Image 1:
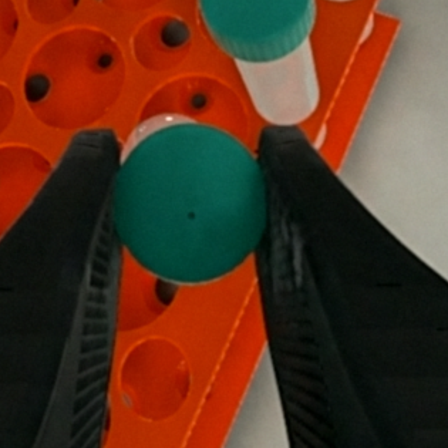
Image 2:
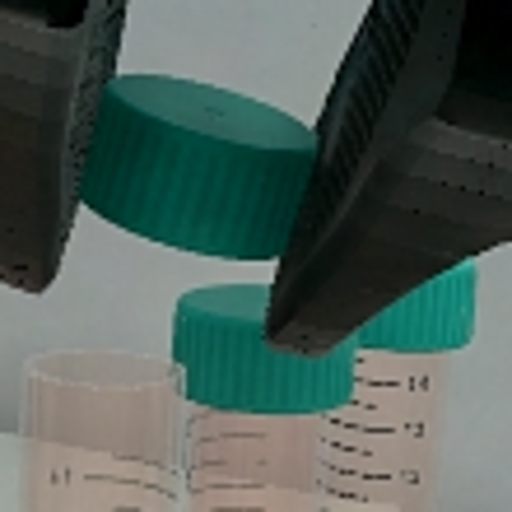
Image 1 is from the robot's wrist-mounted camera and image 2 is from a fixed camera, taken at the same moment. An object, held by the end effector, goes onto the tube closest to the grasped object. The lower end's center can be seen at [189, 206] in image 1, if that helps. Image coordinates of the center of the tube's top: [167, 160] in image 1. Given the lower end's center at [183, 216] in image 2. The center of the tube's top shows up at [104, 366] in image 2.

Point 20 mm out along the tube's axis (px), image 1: [136, 128]
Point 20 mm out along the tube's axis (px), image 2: [112, 171]
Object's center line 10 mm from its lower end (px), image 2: [212, 116]
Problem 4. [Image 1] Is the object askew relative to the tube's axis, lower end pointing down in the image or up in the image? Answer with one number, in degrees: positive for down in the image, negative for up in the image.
-6
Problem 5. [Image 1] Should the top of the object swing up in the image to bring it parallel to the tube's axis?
Yes
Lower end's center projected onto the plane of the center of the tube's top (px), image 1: [211, 227]
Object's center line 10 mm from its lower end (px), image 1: [190, 200]
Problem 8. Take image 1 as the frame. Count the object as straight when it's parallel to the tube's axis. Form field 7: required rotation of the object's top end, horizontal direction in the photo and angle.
Left, 13°
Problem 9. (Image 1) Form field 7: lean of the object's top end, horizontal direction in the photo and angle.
Right, 13°
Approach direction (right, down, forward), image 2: [-0.05, 0.97, 0.25]
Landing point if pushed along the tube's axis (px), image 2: [174, 399]
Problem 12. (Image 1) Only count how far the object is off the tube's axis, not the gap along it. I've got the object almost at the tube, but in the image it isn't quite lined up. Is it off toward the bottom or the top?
bottom
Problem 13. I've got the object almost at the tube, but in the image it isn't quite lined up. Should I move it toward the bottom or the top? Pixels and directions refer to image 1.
top
